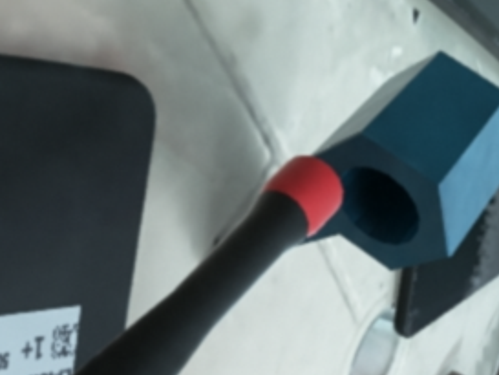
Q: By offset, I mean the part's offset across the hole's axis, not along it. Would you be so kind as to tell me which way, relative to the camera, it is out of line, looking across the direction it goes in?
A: Toward the camera

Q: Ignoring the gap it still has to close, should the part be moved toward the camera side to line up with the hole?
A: No

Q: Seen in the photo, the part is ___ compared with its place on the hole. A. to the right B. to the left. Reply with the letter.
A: B

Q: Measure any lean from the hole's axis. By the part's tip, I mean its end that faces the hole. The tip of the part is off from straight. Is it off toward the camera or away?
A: away

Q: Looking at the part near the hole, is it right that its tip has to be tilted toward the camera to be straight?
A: Yes
